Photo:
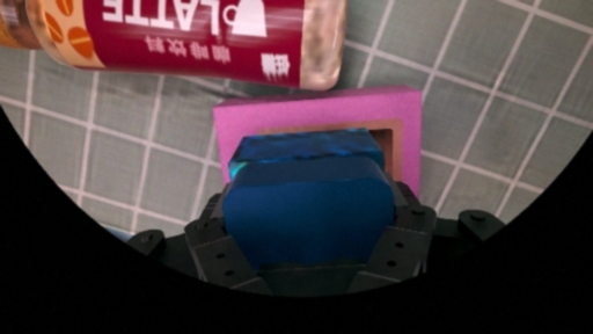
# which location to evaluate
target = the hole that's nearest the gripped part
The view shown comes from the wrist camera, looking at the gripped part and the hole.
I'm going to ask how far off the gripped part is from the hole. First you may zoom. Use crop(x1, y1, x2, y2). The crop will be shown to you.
crop(220, 0, 530, 310)
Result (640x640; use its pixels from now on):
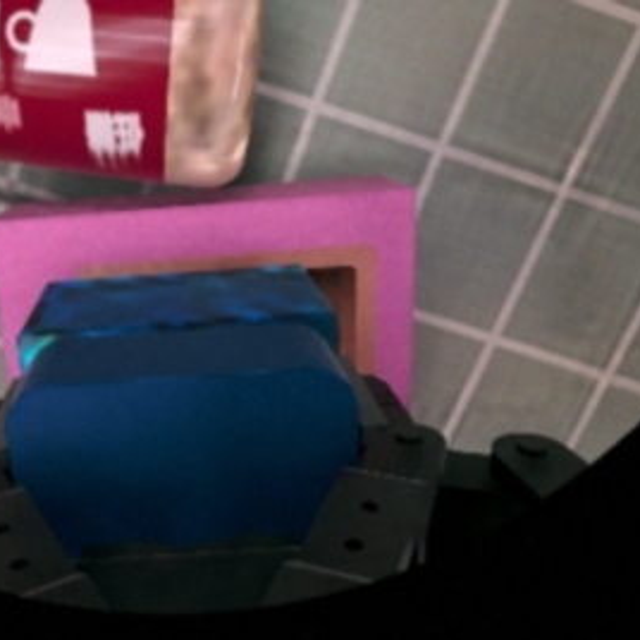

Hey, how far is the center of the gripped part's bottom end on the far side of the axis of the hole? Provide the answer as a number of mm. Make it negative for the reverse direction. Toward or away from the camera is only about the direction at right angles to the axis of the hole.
-5.3

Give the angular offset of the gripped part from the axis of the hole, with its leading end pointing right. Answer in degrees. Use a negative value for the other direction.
-1

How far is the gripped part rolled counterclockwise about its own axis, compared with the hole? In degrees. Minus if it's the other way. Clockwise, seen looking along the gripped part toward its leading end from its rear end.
0

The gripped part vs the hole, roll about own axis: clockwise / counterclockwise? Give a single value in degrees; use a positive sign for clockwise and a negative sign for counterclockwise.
0

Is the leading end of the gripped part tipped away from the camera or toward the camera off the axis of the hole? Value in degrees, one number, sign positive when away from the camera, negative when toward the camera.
-3

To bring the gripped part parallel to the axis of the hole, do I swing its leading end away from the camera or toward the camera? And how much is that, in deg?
Away, 3°
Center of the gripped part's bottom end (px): (181, 391)
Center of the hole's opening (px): (231, 395)
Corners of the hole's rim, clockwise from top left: (96, 284), (356, 265), (356, 498), (121, 511)
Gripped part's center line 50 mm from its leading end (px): (186, 497)
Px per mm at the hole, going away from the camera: 3.5
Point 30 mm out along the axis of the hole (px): (240, 444)
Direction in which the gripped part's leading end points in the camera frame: [0.01, -0.35, 0.94]
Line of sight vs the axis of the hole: 22°
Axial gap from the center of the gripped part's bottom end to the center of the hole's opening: 6.9 mm
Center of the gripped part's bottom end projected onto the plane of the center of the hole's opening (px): (181, 381)
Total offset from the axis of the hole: 14.0 mm
